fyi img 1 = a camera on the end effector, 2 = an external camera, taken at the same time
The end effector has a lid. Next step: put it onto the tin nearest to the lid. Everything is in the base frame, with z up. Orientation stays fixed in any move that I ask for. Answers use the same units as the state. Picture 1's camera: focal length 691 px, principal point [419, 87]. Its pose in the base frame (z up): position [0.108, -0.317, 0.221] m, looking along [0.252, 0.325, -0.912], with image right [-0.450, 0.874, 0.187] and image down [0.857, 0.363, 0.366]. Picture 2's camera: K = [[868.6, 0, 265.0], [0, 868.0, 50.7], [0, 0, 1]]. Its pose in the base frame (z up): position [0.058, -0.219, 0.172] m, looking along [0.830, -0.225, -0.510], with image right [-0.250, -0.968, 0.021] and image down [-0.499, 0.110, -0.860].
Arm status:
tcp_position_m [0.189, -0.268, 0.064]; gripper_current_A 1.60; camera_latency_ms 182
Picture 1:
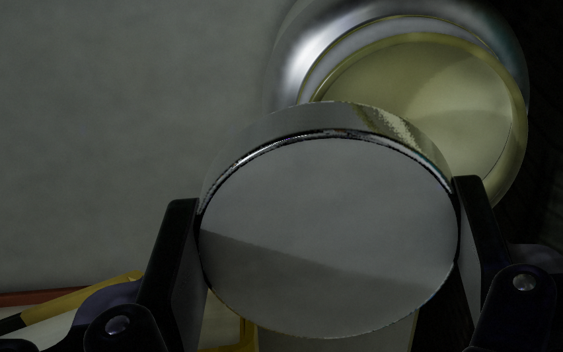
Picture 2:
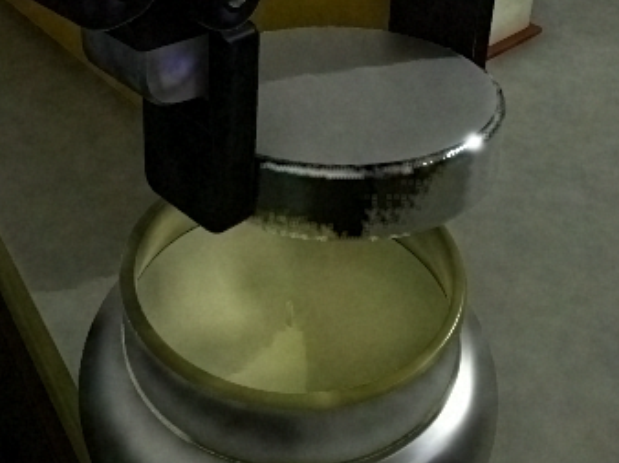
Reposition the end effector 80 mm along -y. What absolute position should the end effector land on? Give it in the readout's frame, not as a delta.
[0.189, -0.348, 0.064]

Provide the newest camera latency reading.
182 ms
